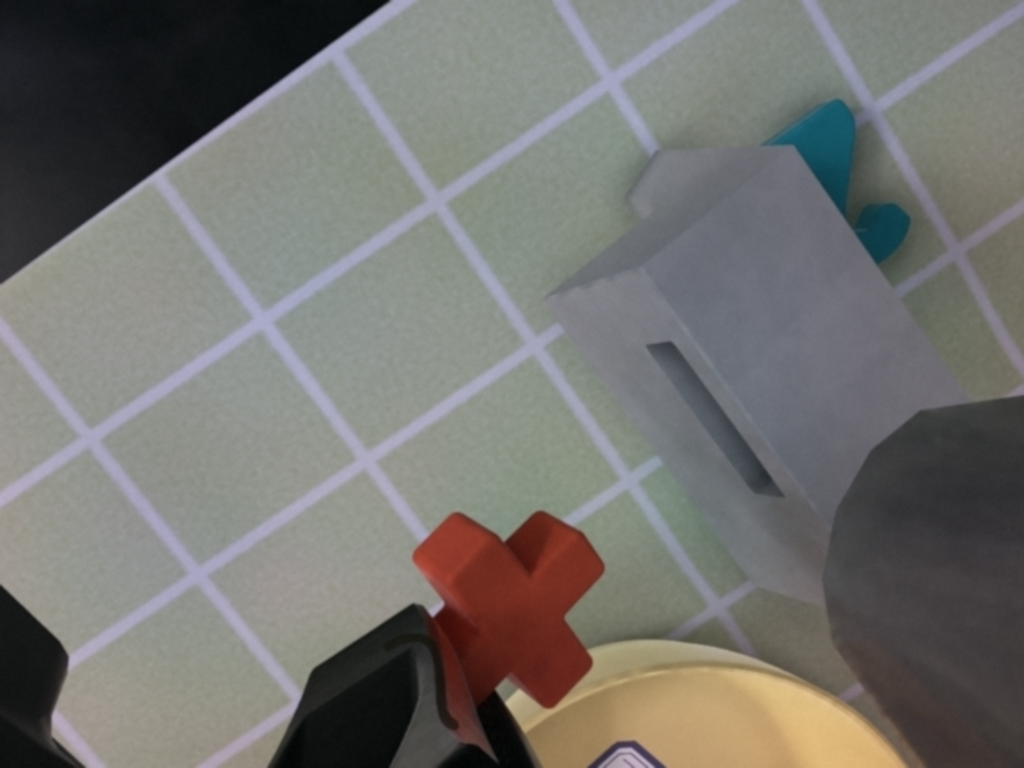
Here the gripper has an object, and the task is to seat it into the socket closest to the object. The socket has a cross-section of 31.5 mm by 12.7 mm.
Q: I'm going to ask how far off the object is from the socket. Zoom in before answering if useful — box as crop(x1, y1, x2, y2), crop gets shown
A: crop(350, 110, 890, 650)
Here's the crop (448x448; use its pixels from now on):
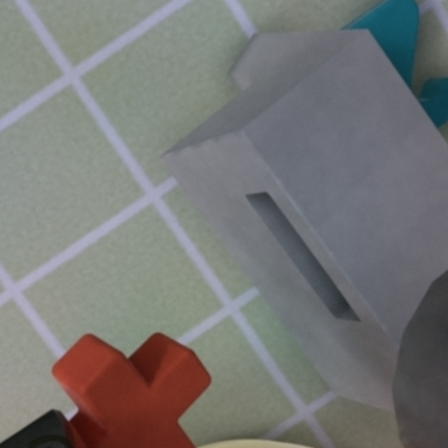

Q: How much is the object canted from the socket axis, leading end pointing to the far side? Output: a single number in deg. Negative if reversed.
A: 3

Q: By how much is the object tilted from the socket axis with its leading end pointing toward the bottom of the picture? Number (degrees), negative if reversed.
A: -6

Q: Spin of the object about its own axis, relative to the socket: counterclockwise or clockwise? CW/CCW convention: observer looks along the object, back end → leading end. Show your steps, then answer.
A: Across its leading end, its midline runs from x=174, y=336 to x=198, y=370
Matched to the socket, that would run from x=169, y=334 to x=203, y=372
So it's rolled about 22° clockwise
Answer: Clockwise

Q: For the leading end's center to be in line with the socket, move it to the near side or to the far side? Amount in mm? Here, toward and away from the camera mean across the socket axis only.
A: Near side, 0.5 mm
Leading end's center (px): x=186, y=353
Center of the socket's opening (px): x=302, y=257
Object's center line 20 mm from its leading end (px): x=113, y=429
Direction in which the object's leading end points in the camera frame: [0.69, -0.67, 0.26]
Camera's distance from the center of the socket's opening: 20.0 cm
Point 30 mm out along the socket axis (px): x=186, y=355
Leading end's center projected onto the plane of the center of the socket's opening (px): x=300, y=256
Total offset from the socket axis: 0.5 mm
